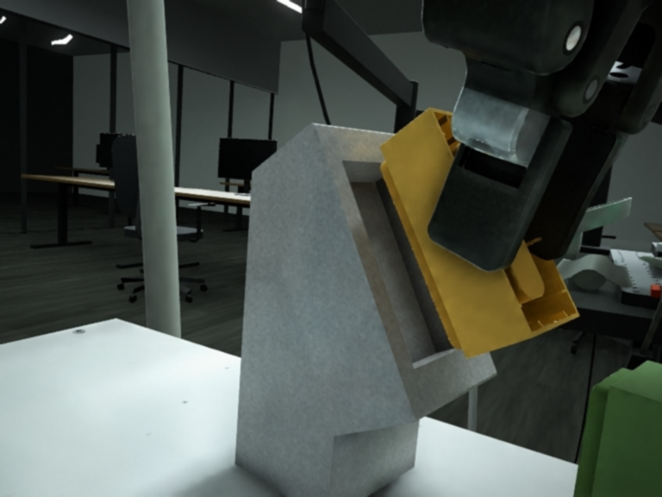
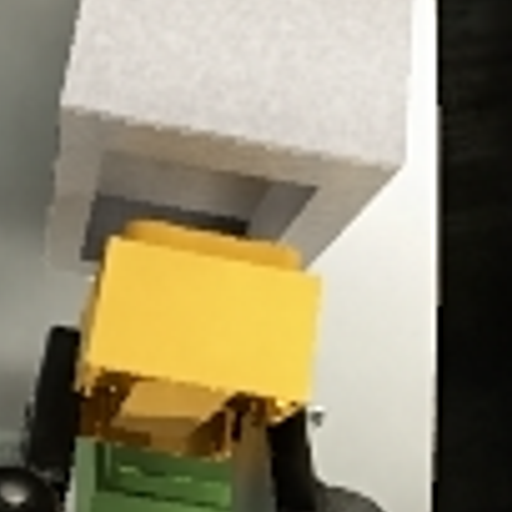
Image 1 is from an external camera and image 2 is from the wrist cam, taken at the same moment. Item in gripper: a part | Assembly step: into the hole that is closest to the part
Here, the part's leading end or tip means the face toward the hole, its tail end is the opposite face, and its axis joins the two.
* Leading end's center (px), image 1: (438, 249)
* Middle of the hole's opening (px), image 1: (408, 255)
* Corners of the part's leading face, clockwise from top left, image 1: (376, 162), (427, 166), (499, 334), (453, 352)
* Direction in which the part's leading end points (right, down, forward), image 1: [-0.63, 0.40, 0.66]
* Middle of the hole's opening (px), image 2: (182, 229)
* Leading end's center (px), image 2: (184, 287)
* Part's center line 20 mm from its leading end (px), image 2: (166, 399)
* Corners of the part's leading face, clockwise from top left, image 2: (129, 214), (305, 248), (226, 340), (91, 315)
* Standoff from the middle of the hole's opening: 9.6 mm
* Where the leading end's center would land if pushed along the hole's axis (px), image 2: (192, 234)
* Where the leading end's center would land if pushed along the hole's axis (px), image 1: (414, 260)
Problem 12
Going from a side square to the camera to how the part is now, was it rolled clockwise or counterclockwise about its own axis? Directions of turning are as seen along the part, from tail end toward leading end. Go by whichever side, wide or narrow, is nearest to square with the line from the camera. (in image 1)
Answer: Clockwise
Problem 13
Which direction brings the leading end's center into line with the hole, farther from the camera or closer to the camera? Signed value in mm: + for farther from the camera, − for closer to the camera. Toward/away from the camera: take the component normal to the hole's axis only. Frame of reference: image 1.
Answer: -1.7
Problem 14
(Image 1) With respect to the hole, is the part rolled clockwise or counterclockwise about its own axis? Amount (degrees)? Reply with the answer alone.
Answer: Clockwise, 1 deg
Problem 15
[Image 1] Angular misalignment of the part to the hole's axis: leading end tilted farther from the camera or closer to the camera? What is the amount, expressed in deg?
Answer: 0 deg
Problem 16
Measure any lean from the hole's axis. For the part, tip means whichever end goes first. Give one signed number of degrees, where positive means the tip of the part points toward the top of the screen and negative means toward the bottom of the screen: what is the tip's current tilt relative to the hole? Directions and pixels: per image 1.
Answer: -3
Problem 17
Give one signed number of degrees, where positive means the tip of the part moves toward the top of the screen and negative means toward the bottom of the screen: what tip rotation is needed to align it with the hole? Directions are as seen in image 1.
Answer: 3
